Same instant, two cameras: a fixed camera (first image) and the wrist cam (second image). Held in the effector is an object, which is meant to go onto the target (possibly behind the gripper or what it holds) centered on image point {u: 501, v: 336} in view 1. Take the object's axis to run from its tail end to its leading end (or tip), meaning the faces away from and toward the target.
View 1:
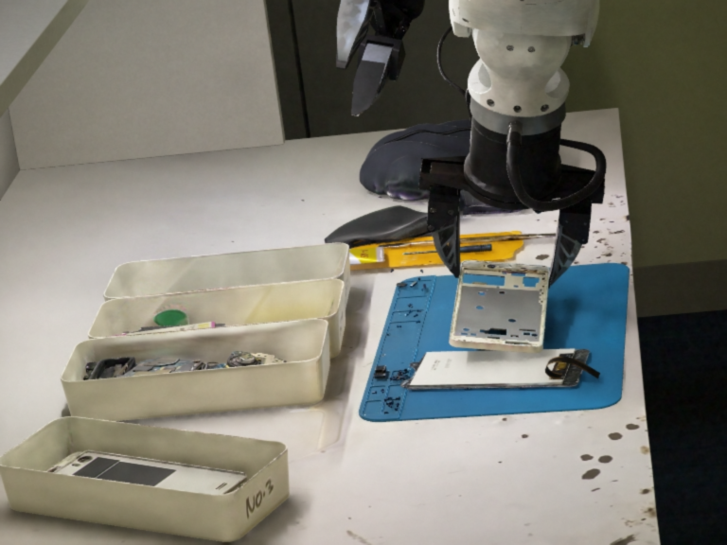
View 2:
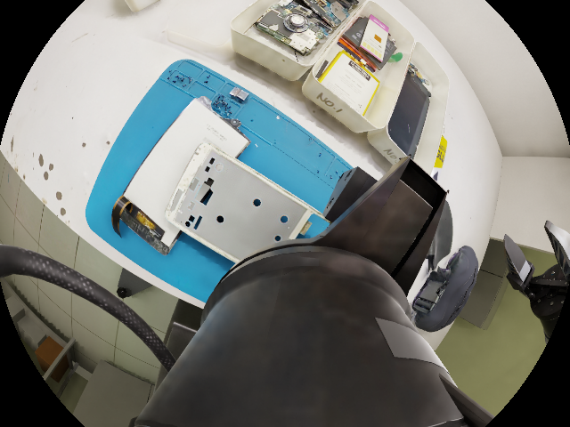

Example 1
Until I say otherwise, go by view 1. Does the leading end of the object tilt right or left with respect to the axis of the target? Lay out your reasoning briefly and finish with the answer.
Leading end at (500, 308)
10 mm back along its center line: (501, 297)
If it were straight, that would be at (499, 296)
The difference has a component of 1.9 px right
At about 1.23 px/mm, that's 1.9 / 1.23 = 1.5 mm
Its tail end leans asin(1.5 / 10) = 9° that way, so its leading end points left
Final answer: left
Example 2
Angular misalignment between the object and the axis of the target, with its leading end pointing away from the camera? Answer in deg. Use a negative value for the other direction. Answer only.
6
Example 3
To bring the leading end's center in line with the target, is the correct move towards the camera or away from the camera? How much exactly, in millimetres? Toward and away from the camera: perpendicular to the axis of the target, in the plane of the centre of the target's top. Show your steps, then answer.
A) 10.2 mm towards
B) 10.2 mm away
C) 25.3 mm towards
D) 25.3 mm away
Leading end at (500, 308), target at (501, 336)
Gap along the axis ≈ 20.7 mm
Pushed straight on, it lands at (503, 331)
Its miss has a component of 4.7 px away from the camera
Scale that way ≈ 0.46 px/mm
Offset = 4.7 / 0.46 = 10.2 mm
Final answer: A
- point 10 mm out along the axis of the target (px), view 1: (499, 325)
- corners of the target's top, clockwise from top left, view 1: (398, 277), (630, 261), (621, 406), (354, 422)
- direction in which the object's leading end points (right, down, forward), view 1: [-0.03, 0.90, 0.44]
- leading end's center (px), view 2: (256, 225)
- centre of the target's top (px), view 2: (244, 214)
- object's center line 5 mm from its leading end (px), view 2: (256, 226)
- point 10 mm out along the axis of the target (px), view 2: (245, 215)
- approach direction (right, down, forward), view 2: [-0.26, -0.13, 0.96]
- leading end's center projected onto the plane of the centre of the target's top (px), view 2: (253, 221)
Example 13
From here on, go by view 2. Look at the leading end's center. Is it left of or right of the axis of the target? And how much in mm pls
right, 8.2 mm
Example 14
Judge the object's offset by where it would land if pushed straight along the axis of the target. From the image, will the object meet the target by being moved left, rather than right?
Yes
